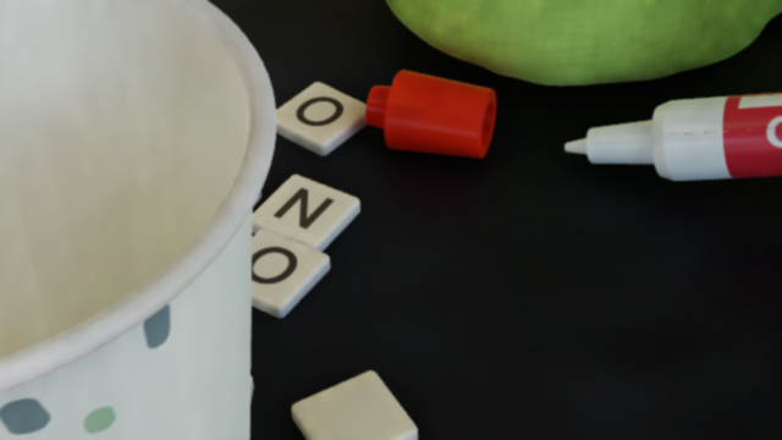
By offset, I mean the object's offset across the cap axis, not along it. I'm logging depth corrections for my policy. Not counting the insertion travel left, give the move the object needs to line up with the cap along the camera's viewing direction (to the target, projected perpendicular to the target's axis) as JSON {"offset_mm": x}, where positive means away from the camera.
{"offset_mm": -2.6}
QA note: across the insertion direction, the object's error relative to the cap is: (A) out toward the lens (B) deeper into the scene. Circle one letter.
B
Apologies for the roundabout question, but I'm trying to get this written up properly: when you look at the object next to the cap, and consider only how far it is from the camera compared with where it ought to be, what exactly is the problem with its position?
It's too far from the camera
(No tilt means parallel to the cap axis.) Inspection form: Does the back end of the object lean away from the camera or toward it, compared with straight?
The back end leans 11° toward the camera.
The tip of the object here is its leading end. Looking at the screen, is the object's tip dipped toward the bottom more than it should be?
Yes
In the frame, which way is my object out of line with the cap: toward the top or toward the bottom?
bottom
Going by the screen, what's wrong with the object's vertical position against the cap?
It's low
